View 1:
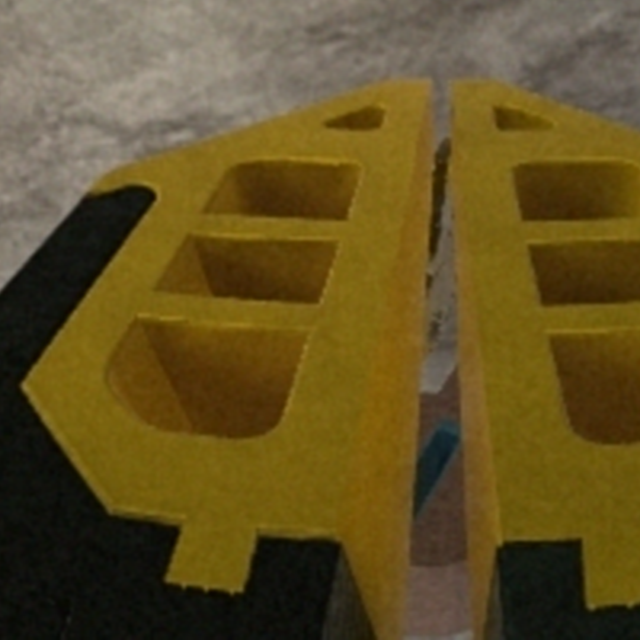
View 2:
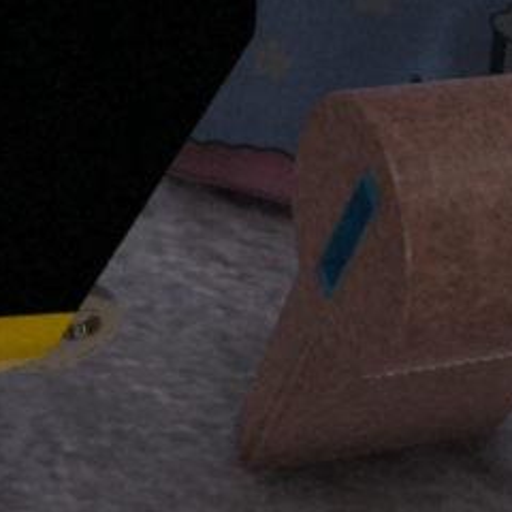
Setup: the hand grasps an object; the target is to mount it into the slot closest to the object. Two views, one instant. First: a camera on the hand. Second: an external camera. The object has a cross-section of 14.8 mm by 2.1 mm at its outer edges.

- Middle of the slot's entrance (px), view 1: (424, 475)
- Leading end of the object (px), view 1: (424, 350)
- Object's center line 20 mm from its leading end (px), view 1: (440, 224)
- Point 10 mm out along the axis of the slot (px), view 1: (423, 443)
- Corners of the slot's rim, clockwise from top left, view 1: (437, 428), (461, 437), (410, 525), (385, 514)
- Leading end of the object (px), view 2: (118, 308)
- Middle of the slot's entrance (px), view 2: (346, 236)
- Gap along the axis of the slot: 25.0 mm
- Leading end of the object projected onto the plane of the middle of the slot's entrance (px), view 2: (338, 278)
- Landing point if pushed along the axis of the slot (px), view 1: (428, 442)
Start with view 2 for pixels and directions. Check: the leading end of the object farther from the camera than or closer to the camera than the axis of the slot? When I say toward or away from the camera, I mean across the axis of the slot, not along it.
Farther
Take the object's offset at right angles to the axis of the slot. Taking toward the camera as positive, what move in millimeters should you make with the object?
3.8 mm
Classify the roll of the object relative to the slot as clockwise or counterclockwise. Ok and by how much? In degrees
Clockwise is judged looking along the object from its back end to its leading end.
4 degrees counterclockwise
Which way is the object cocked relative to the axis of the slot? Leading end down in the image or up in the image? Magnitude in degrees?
8 degrees up
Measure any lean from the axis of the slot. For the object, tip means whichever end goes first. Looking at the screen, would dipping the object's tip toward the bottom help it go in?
Yes
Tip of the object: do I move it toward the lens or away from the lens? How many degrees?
Away from the lens, 13°
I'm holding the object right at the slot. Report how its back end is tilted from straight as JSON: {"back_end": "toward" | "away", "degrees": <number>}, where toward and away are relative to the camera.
{"back_end": "away", "degrees": 13}
